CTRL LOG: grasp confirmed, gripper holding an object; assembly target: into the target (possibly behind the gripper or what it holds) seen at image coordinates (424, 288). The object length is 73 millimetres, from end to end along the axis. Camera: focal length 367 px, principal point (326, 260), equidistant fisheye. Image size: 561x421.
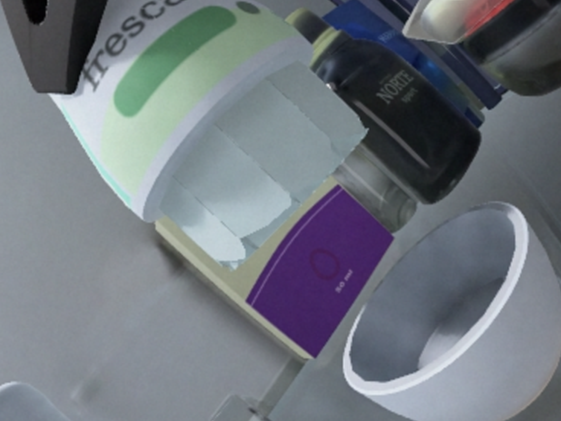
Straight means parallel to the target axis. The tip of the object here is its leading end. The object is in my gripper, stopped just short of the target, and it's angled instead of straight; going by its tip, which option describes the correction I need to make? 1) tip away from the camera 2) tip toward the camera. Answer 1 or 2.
2

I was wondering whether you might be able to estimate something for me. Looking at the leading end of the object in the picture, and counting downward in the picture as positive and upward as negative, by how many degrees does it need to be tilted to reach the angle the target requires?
-2.4°

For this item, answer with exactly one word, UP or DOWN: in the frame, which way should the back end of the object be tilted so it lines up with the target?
DOWN

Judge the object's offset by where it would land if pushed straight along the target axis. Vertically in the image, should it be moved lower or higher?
Higher

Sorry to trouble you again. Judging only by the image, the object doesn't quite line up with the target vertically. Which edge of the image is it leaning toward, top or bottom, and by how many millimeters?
Bottom, 4 mm

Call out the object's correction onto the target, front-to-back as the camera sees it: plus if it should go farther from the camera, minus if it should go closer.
-10 mm
